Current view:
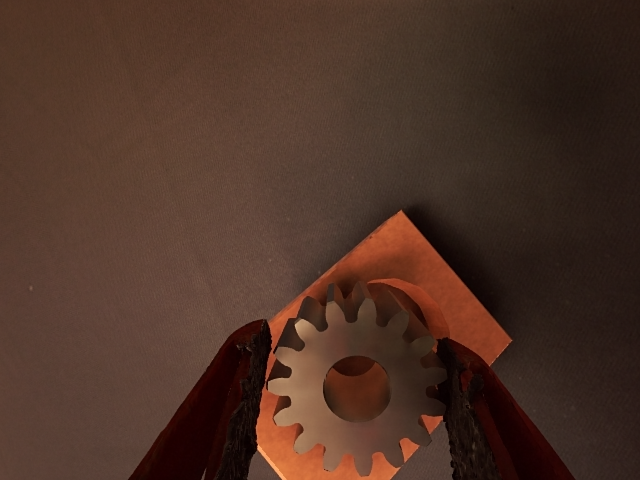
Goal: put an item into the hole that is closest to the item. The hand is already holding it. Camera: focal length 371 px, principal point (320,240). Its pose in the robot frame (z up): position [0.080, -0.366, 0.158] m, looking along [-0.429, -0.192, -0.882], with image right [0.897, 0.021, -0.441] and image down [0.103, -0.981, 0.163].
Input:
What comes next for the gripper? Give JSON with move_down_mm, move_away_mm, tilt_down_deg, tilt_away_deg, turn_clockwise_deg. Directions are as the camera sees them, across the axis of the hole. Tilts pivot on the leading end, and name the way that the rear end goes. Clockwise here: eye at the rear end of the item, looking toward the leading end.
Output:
{"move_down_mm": -5.3, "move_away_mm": 16.5, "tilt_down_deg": -17, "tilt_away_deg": 9, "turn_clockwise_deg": 0}
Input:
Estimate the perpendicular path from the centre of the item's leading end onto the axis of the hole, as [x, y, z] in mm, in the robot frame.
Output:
[13.6, 0.6, -10.7]
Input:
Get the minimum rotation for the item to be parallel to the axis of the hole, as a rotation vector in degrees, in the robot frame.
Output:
[-15, 12, 5]
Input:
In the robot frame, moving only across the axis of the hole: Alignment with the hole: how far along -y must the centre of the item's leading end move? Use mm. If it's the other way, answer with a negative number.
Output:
-0.6
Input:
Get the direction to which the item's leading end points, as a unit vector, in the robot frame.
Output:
[-0.40, -0.14, -0.91]
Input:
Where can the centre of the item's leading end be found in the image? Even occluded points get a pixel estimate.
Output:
(351,350)
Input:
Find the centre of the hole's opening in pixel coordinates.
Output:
(392,342)
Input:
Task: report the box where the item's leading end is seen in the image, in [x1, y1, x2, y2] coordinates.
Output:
[282, 281, 422, 419]
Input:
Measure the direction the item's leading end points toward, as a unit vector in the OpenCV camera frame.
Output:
[0.04, -0.06, 1.00]
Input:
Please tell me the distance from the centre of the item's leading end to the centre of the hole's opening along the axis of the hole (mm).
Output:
11.4 mm
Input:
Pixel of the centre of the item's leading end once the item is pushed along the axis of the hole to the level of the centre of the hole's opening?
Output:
(342,347)
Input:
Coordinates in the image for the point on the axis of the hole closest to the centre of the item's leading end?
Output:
(405,344)
